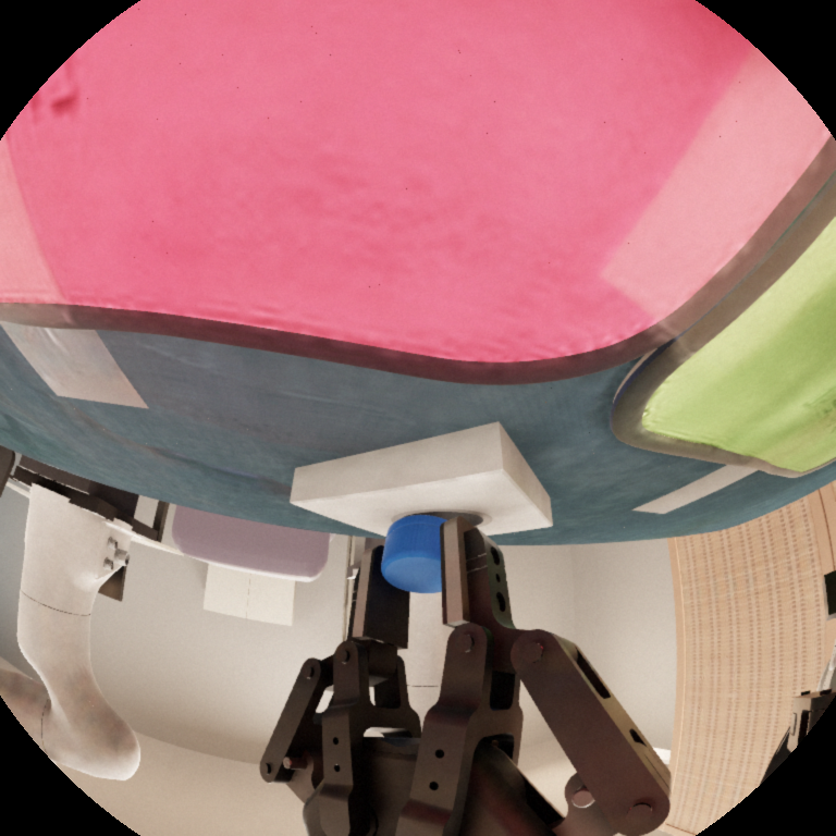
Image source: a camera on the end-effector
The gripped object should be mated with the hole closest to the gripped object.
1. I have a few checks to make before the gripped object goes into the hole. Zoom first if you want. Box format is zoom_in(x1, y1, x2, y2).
zoom_in(340, 420, 550, 630)
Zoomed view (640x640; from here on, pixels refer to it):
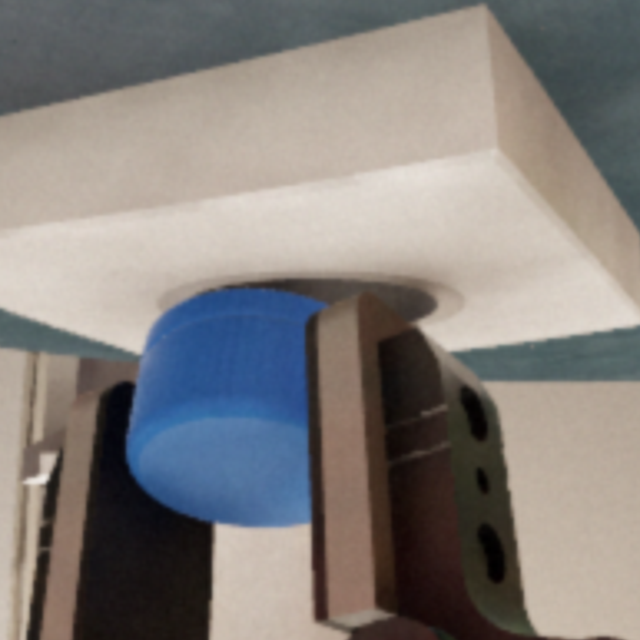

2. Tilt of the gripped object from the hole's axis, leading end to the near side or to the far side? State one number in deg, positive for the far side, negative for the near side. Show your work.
If it were straight, the gripped object would be seen about 80° from end-on
It's seen about 53° from end-on
Its tail end leans 80 - 53 = 27° to the near side, so its leading end points to the far side
So: 27

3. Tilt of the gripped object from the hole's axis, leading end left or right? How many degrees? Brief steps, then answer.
Leading end at (262, 361)
10 mm back along its center line: (254, 426)
If it were straight, that would be at (260, 439)
The difference has a component of 5.5 px left
At about 8.23 px/mm, that's 5.5 / 8.23 = 0.7 mm
Its tail end leans asin(0.7 / 10) = 4° that way, so its leading end points right
So: 4 degrees right
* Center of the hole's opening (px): (311, 309)
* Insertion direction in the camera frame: [0.02, -0.87, 0.50]
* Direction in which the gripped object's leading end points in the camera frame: [0.11, -0.54, 0.83]
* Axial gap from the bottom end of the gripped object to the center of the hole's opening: 7.4 mm
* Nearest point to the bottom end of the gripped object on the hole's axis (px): (310, 365)
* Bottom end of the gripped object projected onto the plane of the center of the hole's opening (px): (263, 305)
